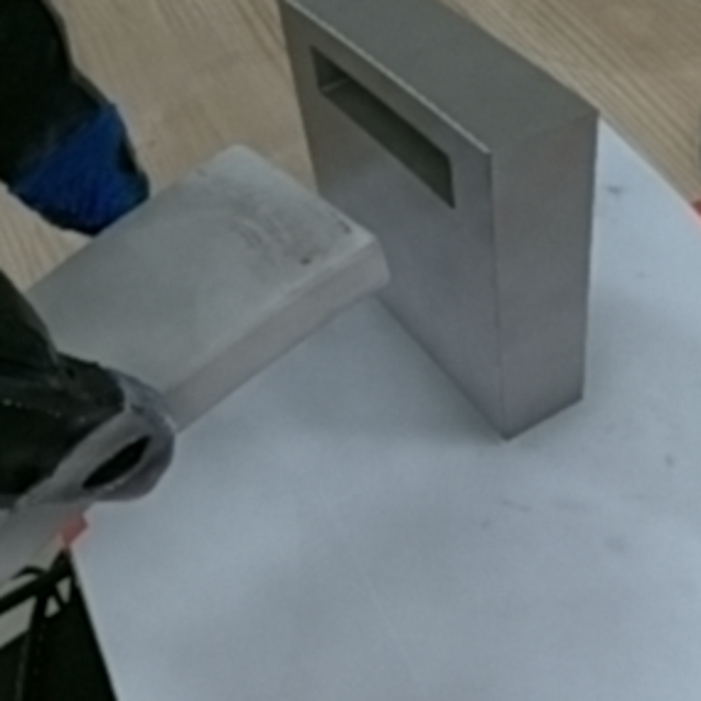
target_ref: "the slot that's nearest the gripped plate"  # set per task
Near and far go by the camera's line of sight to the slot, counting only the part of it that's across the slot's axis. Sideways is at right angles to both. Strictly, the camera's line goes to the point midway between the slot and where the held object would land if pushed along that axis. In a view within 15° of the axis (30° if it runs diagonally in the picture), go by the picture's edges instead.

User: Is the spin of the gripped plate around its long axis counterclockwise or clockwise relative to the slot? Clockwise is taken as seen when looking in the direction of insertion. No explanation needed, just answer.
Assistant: Counterclockwise
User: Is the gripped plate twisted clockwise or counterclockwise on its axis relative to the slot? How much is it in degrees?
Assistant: 4° counterclockwise
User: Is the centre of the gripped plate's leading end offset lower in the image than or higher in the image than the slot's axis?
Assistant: Lower
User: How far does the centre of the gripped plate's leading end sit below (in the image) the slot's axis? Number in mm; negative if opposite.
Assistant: 11.4
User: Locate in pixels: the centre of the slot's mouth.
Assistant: (376, 119)
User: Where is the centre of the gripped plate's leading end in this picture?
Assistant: (313, 202)
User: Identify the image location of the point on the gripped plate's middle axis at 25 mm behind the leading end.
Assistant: (217, 265)
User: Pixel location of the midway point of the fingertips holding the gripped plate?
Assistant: (162, 337)
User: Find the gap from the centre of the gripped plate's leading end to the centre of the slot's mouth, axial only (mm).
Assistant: 21.1
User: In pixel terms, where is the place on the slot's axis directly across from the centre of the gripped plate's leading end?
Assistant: (291, 158)
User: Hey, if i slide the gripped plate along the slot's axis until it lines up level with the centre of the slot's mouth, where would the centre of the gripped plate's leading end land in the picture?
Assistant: (397, 162)
